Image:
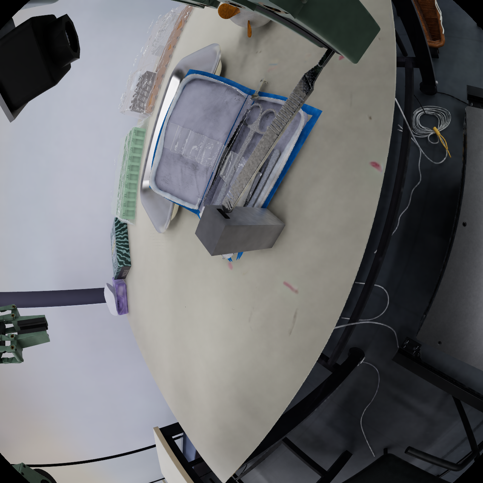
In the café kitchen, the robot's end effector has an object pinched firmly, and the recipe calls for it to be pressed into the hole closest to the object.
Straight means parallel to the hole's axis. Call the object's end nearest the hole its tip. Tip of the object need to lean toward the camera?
Yes
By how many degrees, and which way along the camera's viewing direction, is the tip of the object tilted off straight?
16.3° away from the camera
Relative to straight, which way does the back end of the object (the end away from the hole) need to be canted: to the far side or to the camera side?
Far side
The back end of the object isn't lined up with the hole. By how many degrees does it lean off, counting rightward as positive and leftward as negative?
+5.6°
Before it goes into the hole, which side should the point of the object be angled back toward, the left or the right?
It should be angled back toward the right.
